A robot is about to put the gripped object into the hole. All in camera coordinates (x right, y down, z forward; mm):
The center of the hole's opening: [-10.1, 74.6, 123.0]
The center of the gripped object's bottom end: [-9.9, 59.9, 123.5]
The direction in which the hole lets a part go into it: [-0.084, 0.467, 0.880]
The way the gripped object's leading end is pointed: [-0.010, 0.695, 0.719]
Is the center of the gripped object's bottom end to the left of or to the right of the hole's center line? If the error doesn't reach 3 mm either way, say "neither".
neither

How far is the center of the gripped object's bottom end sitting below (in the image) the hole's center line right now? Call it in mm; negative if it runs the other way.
-13.2

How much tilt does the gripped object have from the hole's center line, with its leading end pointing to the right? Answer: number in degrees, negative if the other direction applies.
4

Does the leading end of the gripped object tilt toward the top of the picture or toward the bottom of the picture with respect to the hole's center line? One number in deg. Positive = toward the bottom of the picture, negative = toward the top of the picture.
16
